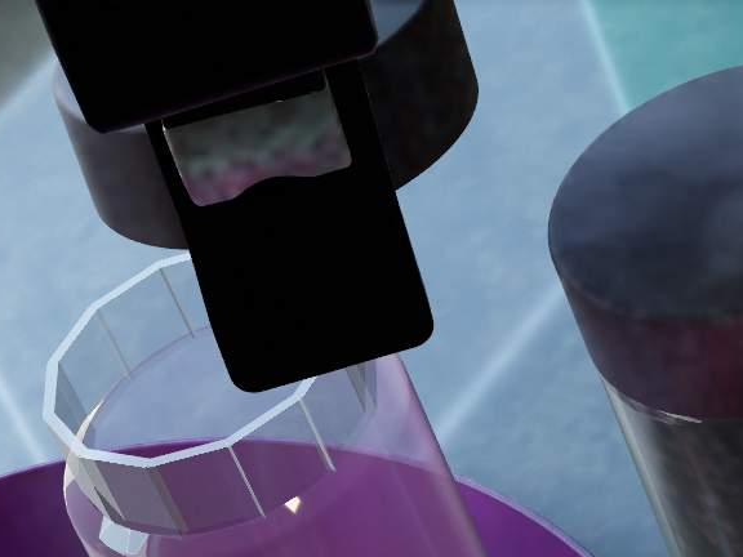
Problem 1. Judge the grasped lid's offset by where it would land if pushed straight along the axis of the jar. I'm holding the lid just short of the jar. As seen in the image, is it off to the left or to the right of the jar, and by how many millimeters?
To the right, 18.7 mm
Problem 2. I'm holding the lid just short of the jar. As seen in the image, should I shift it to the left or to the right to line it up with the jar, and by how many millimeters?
To the left, 18.7 mm
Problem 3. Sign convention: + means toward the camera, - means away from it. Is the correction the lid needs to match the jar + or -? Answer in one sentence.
The correction is -.
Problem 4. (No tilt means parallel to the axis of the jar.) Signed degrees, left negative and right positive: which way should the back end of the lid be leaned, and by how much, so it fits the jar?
-5°
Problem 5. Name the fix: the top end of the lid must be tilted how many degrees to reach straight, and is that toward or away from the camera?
8 degrees toward the camera
